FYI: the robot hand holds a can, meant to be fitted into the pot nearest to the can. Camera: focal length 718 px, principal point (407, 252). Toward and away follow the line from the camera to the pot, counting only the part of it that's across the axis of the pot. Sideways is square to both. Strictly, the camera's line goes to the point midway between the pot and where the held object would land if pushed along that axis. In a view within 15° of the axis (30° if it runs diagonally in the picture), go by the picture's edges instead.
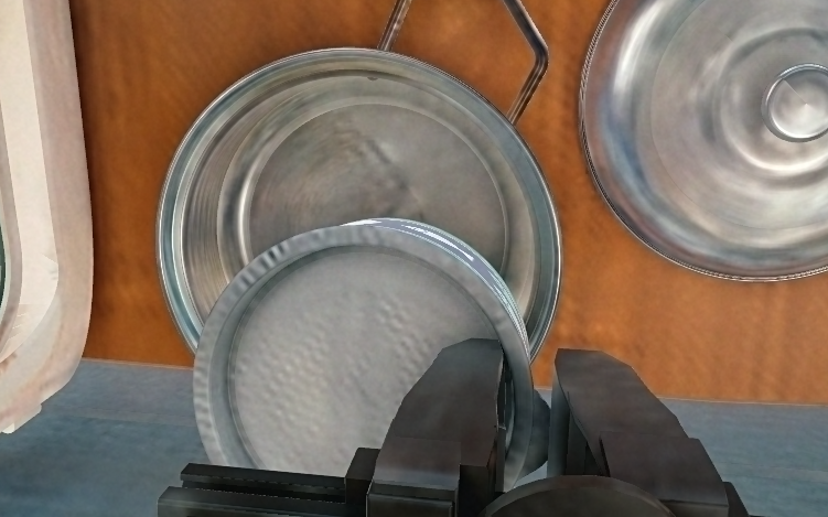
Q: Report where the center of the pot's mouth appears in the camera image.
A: (350, 263)

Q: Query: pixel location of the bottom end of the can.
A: (388, 358)

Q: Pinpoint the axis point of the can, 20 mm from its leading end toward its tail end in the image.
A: (370, 384)

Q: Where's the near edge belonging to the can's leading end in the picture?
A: (463, 240)

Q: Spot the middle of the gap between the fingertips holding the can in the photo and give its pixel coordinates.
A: (526, 402)

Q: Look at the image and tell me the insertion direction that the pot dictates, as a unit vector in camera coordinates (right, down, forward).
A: [0.14, -0.24, 0.96]

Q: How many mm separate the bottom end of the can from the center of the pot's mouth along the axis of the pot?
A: 13.1 mm

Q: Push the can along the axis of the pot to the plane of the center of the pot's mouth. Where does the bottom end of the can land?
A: (397, 338)

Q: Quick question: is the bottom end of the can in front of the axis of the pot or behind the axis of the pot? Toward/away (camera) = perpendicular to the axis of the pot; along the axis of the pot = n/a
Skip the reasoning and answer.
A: Behind

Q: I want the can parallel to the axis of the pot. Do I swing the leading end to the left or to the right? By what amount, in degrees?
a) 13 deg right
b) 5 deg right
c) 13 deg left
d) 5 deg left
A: d

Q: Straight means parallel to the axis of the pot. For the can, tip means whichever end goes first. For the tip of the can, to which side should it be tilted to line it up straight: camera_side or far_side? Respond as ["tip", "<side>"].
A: ["tip", "camera_side"]

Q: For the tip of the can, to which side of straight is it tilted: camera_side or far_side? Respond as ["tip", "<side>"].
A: ["tip", "far_side"]
